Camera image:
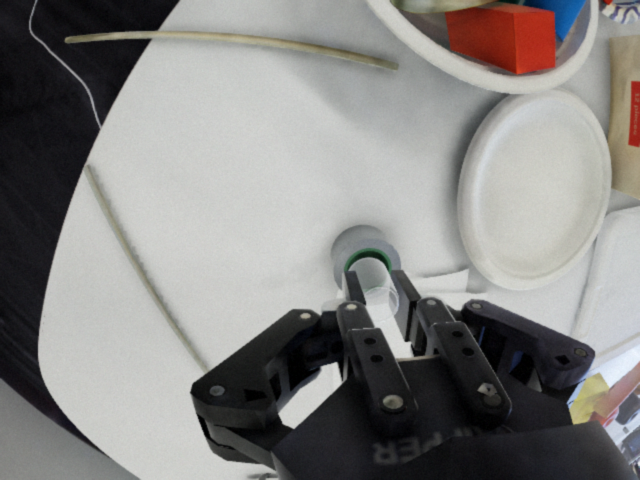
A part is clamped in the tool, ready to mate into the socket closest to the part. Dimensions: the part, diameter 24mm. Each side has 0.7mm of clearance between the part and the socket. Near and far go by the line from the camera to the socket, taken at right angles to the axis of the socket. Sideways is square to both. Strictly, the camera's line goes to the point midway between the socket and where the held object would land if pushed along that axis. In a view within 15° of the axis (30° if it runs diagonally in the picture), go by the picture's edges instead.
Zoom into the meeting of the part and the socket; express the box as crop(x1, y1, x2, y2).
crop(310, 220, 410, 320)
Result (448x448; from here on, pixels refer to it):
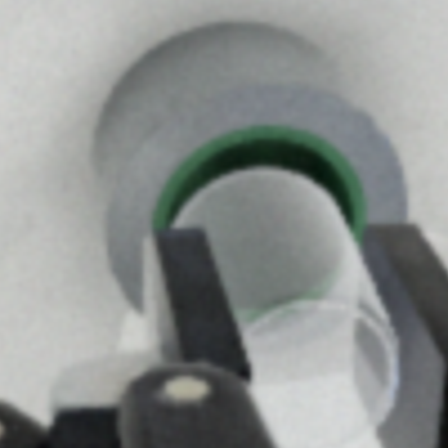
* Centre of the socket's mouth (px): (260, 226)
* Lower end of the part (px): (257, 255)
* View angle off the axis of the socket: 29.0°
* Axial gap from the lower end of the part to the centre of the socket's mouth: 7.3 mm
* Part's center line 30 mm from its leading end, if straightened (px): (306, 382)
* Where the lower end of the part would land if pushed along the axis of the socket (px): (247, 230)
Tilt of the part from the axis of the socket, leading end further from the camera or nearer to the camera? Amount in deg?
Further, 4.7°
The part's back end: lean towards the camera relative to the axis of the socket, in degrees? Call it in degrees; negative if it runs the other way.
+4.7
